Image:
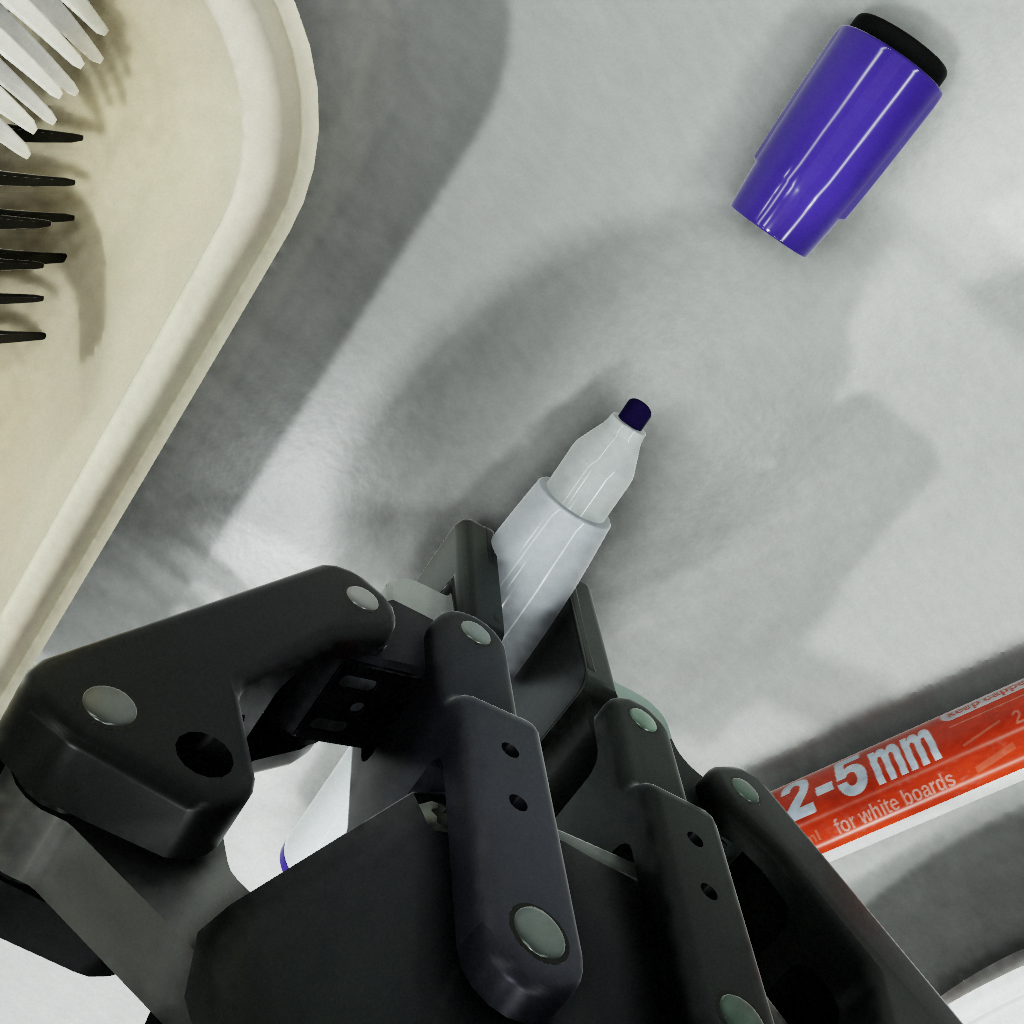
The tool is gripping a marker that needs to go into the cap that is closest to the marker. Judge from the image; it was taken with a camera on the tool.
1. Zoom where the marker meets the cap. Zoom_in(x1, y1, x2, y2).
zoom_in(440, 120, 850, 530)
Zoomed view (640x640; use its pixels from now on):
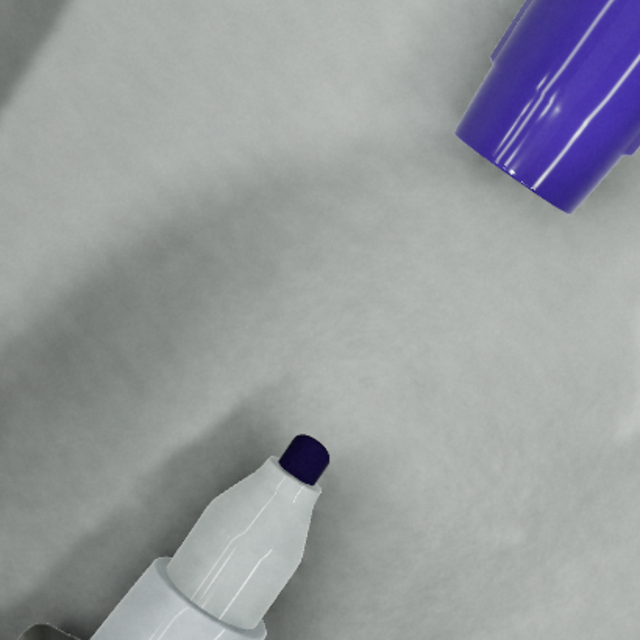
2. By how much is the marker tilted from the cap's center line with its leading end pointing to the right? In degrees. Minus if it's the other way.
-1
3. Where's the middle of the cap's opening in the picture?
[511, 174]
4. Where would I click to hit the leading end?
[318, 438]
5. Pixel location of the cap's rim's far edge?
[512, 173]
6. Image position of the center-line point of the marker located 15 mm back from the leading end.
[242, 550]
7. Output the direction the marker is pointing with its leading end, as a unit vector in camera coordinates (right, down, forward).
[0.53, -0.79, -0.32]
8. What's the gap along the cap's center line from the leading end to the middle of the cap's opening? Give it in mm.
33 mm
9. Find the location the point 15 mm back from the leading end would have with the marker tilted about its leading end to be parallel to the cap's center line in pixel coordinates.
[240, 547]
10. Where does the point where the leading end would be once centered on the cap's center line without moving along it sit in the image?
[320, 439]
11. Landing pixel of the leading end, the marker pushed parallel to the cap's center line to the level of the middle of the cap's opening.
[510, 173]
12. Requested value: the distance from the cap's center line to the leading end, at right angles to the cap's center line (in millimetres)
0 mm
